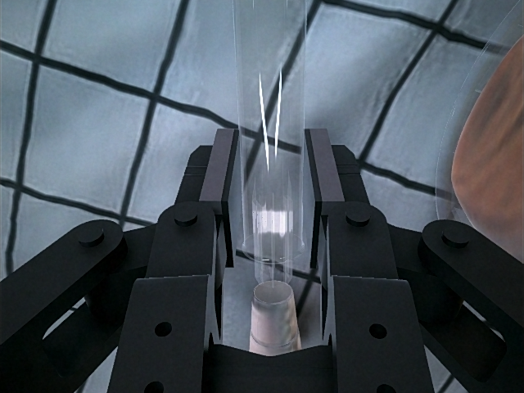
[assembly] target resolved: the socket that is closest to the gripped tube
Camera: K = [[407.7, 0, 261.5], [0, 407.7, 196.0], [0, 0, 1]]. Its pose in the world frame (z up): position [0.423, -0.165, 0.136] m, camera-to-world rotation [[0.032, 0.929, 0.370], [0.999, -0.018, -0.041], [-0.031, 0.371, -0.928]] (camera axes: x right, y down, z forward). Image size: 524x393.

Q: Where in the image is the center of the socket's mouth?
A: (272,291)

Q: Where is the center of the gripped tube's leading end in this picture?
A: (273,277)

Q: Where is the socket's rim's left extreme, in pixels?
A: (254,292)

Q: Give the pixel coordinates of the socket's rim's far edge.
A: (272,280)

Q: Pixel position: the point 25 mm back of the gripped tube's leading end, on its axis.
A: (272,212)

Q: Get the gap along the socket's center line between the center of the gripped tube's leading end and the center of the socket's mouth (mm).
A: 9 mm

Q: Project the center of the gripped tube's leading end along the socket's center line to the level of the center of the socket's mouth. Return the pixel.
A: (274,297)

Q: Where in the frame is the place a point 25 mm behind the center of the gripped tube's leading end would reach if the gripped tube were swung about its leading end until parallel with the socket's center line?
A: (270,211)

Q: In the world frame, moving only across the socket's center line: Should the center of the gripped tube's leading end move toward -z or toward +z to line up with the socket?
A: -z

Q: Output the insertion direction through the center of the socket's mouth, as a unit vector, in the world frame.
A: [1.00, 0.02, -0.02]

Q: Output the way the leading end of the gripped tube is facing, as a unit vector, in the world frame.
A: [1.00, -0.01, -0.05]

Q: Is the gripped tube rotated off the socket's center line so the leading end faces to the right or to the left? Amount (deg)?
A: Left, 1°

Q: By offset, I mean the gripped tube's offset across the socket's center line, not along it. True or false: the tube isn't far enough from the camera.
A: True

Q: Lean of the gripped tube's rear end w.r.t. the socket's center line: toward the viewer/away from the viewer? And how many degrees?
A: Toward, 2°

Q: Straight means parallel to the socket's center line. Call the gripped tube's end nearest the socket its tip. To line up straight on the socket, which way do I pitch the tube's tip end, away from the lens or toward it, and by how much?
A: Toward the lens, 2°

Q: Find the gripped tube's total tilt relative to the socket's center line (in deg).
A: 2°
